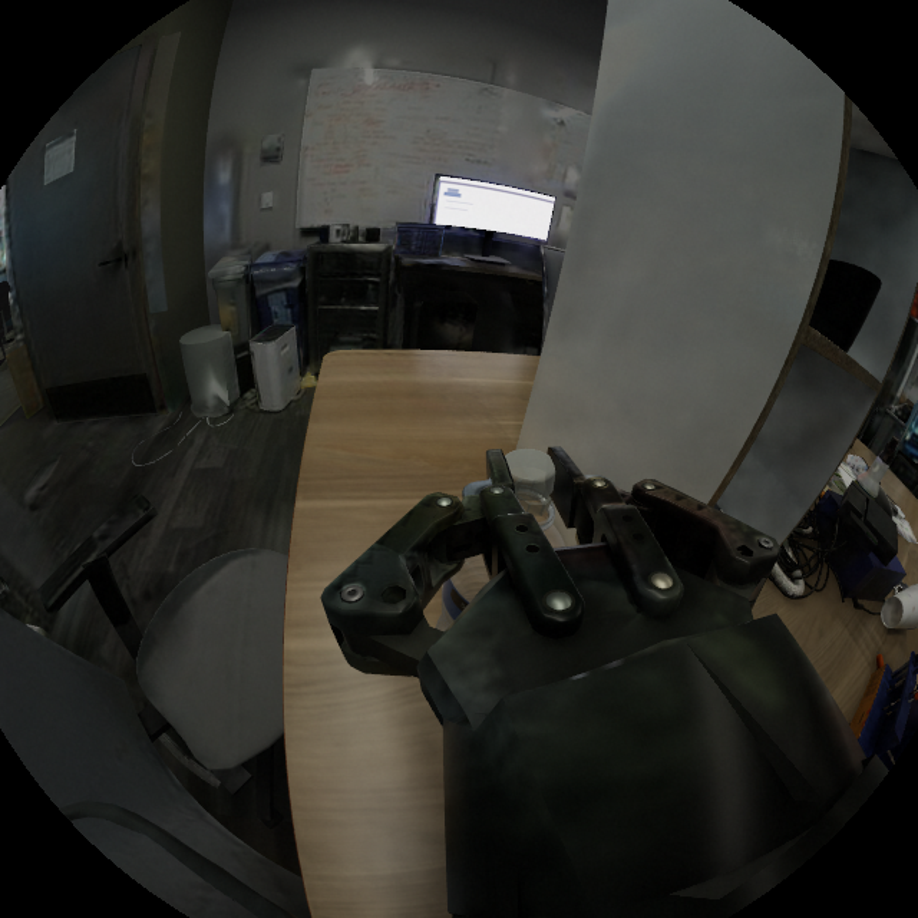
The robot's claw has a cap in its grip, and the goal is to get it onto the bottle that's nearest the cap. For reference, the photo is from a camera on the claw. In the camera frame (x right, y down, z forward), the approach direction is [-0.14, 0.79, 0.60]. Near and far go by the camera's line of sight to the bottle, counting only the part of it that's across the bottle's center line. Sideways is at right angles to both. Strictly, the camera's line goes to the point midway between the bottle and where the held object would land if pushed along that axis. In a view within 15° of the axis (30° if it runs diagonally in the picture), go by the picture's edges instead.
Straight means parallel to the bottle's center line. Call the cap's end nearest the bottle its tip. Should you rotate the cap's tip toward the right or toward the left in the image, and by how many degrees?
Toward the left, 10.4°
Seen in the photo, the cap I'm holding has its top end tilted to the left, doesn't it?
Yes
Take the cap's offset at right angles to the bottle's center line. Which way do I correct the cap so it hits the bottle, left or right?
right
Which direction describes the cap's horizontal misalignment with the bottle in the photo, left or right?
Left
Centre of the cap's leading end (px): [526, 483]
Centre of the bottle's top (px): [532, 490]
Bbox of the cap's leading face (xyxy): [499, 466, 554, 501]
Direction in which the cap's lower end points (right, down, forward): [0.04, 0.82, 0.57]
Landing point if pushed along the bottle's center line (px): [524, 489]
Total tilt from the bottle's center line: 10.5°
